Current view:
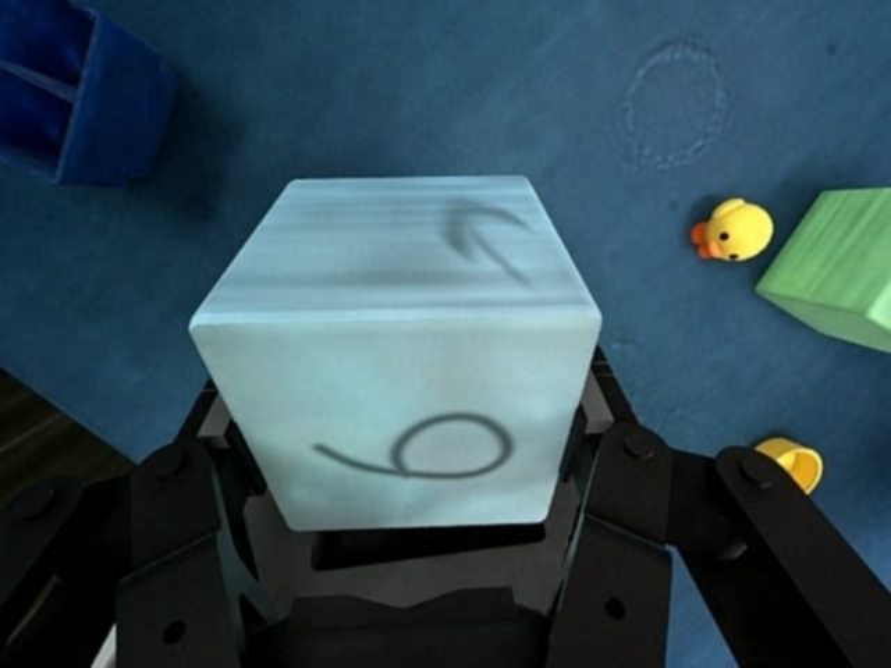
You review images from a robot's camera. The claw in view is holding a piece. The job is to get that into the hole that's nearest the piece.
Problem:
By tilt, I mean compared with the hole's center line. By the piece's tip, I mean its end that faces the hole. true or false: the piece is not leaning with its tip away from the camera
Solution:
true

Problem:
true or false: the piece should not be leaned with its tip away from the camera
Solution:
false

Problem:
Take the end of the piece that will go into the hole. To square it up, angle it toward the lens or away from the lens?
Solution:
Away from the lens

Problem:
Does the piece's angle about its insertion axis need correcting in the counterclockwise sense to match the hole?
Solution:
Yes.

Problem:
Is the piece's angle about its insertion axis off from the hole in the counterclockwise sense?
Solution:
No.

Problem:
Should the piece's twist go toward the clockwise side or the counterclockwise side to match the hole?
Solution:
counterclockwise
